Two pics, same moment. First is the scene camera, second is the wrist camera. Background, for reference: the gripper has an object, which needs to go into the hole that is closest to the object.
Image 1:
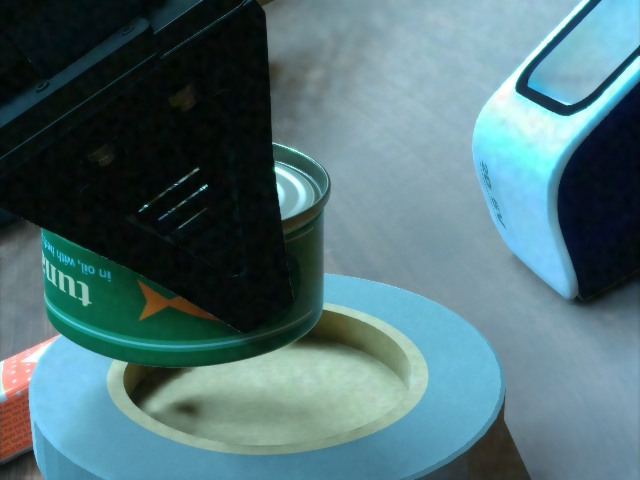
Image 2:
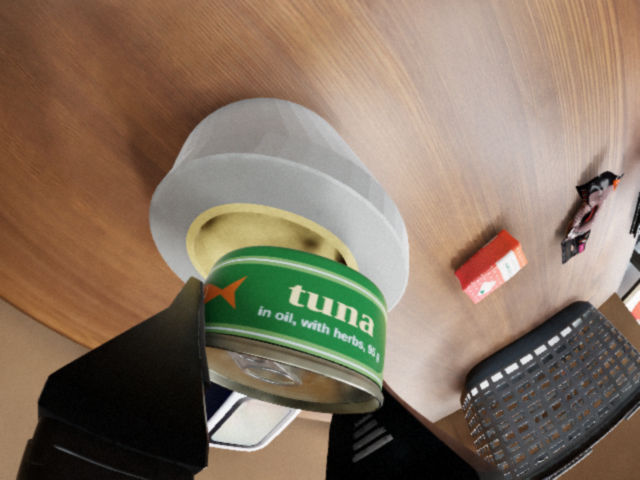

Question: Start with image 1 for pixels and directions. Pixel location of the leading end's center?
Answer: [186, 307]
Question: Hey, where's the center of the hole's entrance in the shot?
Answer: [268, 369]
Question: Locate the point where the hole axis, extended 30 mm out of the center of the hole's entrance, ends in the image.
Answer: [266, 269]
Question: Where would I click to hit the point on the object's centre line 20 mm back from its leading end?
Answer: [184, 238]
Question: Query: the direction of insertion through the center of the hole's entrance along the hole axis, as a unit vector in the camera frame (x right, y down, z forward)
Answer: [0.00, 0.91, 0.41]
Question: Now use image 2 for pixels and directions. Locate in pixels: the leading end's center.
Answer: [296, 301]
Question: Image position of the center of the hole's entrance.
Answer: [268, 272]
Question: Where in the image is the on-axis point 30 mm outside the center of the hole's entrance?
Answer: [249, 328]
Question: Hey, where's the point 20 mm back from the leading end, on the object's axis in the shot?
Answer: [284, 347]
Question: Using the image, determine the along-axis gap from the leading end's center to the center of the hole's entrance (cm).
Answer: 1.95
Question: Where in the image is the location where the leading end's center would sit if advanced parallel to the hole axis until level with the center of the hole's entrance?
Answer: [306, 264]
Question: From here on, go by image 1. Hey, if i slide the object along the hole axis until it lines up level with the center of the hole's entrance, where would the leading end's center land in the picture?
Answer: [189, 370]
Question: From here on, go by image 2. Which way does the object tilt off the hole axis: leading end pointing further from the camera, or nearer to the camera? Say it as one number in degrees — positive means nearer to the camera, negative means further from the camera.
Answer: 2
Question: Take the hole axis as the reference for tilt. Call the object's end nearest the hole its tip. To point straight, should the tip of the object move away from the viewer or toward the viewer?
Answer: away
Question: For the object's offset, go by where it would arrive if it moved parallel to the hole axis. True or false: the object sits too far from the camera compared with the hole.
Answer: False
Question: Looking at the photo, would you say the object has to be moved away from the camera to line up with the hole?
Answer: Yes
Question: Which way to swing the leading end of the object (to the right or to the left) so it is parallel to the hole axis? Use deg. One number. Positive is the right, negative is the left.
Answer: 0
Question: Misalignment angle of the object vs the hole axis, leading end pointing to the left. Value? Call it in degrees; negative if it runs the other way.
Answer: 0
